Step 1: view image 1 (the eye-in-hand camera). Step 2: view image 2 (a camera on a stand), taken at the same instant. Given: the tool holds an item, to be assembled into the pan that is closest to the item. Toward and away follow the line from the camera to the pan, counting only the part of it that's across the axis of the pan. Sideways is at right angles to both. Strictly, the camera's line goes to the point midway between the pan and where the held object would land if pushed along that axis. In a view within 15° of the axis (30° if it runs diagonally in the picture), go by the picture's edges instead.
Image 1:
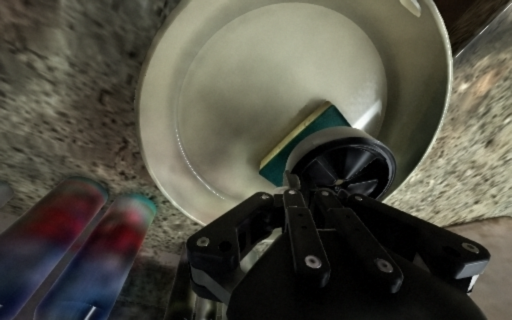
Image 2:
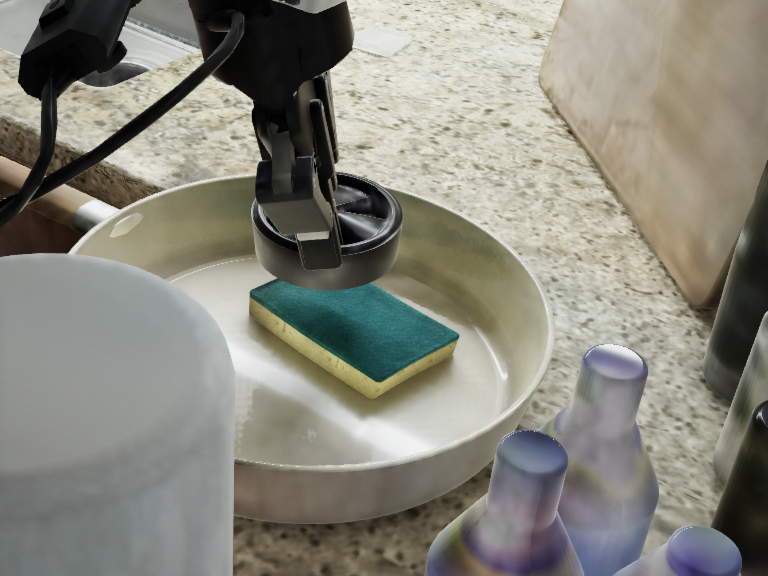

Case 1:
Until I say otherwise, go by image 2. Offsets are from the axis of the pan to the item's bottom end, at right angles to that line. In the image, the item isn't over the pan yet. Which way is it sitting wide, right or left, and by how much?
Right, 9 mm
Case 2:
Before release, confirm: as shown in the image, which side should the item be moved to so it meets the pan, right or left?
Left
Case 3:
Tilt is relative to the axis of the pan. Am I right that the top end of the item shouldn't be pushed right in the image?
No
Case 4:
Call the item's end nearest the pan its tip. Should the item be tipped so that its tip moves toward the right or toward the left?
Its tip should move toward the left.
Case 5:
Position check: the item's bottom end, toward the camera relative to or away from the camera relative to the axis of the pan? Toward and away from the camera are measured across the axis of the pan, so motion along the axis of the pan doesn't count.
Away
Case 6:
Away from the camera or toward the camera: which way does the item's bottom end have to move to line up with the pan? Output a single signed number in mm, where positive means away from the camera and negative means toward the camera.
-35
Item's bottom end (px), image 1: (330, 166)
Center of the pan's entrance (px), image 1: (293, 154)
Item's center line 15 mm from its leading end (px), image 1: (337, 175)
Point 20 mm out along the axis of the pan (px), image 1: (298, 166)
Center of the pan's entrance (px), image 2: (306, 295)
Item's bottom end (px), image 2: (326, 247)
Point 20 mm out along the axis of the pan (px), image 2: (308, 266)
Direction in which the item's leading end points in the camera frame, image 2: [-0.06, 0.81, 0.59]
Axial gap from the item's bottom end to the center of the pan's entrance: 11 mm
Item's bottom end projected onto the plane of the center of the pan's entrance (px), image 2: (325, 262)
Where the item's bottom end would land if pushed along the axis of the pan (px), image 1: (326, 160)
